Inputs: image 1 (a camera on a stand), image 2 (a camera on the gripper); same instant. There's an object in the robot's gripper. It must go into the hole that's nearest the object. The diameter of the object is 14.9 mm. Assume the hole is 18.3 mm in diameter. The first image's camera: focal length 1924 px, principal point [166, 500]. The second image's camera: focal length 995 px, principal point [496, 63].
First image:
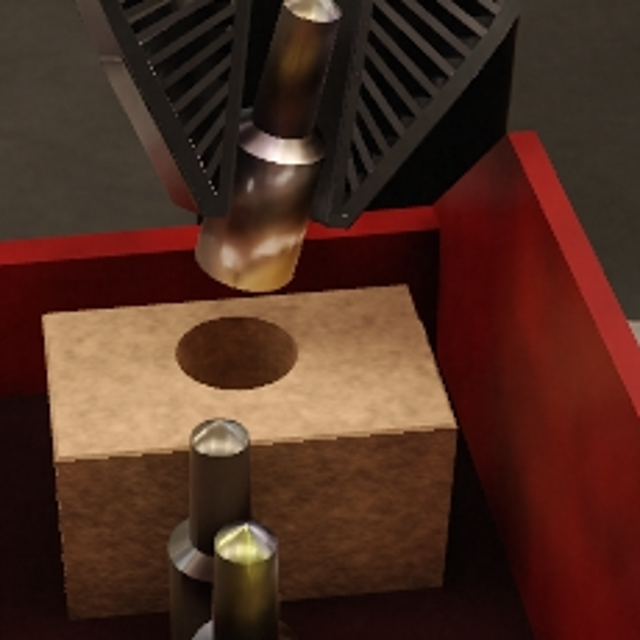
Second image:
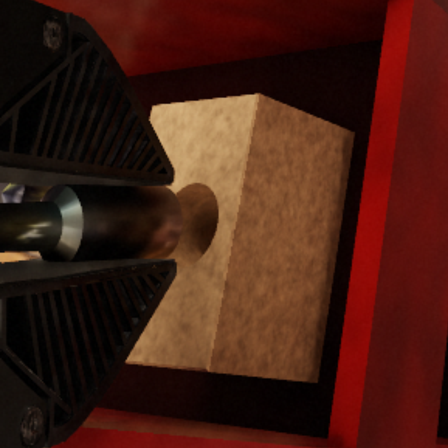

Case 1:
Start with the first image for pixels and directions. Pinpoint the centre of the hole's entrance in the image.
[236, 352]
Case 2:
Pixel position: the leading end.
[244, 261]
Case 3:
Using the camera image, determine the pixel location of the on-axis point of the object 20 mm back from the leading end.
[275, 145]
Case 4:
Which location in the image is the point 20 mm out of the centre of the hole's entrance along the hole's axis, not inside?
[236, 241]
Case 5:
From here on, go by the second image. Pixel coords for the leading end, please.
[157, 222]
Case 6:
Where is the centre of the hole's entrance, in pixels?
[188, 225]
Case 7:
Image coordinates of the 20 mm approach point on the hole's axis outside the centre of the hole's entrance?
[109, 205]
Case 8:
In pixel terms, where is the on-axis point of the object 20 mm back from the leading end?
[66, 225]
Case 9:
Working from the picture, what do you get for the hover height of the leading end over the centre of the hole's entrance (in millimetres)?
12
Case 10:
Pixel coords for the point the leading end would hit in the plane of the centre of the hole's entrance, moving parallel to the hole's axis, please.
[205, 234]
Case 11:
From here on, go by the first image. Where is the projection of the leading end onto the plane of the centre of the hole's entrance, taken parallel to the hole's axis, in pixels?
[244, 328]
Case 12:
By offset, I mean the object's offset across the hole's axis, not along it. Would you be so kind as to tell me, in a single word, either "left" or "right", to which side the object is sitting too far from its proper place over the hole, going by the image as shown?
right
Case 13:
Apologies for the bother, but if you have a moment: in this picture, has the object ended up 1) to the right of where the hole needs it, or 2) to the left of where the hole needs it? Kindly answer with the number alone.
1
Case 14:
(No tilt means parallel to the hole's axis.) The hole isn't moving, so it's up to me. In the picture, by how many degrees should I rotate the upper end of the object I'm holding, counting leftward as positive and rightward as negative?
13°
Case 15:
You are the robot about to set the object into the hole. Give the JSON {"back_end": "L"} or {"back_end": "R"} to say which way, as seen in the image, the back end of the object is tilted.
{"back_end": "R"}
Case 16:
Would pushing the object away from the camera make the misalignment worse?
Yes
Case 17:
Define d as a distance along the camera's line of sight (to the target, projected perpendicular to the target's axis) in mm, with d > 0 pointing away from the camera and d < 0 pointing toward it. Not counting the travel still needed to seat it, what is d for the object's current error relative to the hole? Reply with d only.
6
